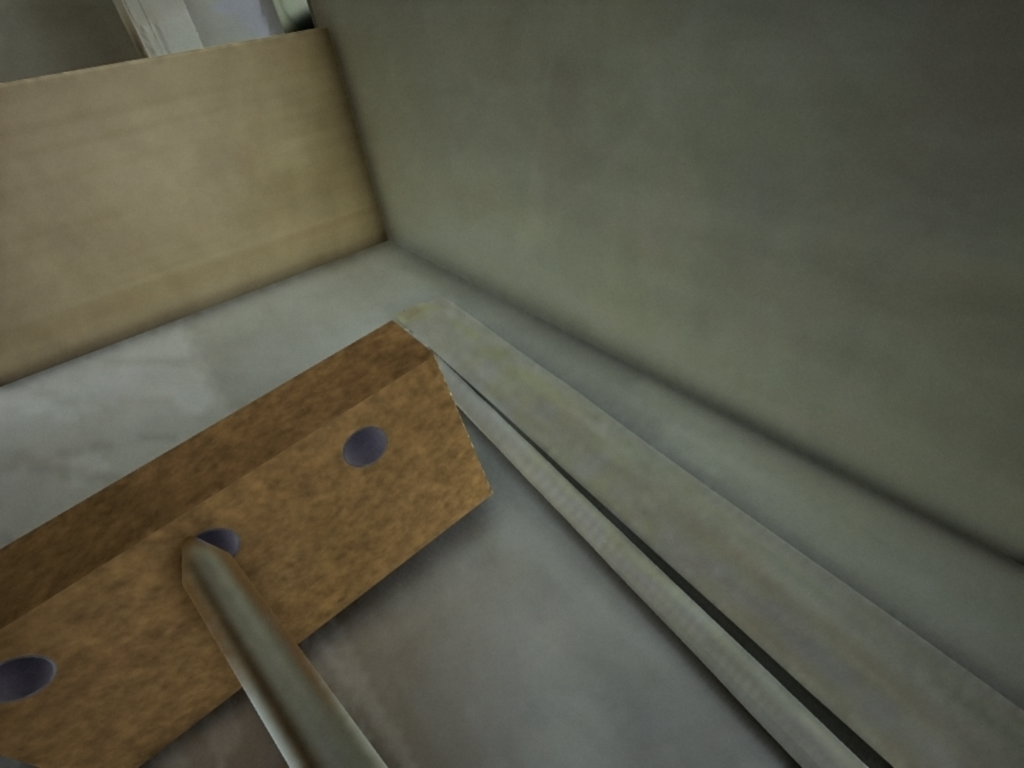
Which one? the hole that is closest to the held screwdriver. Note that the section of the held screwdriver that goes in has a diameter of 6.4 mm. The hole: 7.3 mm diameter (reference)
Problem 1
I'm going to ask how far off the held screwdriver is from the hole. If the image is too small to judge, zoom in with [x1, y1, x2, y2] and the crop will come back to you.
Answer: [60, 440, 370, 750]
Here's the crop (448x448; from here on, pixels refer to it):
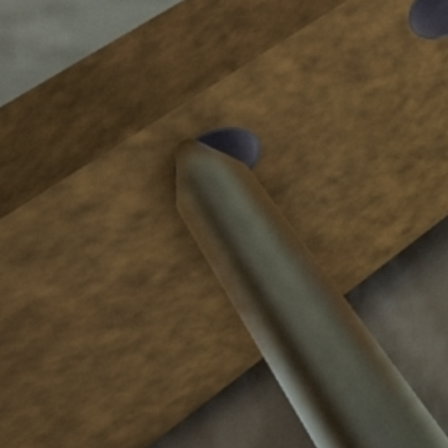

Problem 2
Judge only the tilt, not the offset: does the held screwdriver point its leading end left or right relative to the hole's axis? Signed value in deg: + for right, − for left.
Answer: -10

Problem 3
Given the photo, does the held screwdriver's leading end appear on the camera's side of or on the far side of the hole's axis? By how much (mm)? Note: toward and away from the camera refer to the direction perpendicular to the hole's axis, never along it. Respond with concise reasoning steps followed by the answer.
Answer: Leading end at (186, 147), hole at (218, 159)
Gap along the axis ≈ 1.2 mm
Pushed straight in, it lands at (184, 139)
Its miss has a component of 29.7 px towards the camera
Scale that way ≈ 7.33 px/mm
Offset = 29.7 / 7.33 = 4.1 mm
Final answer: 4.1 mm to the camera's side
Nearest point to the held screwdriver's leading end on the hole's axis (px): (221, 166)
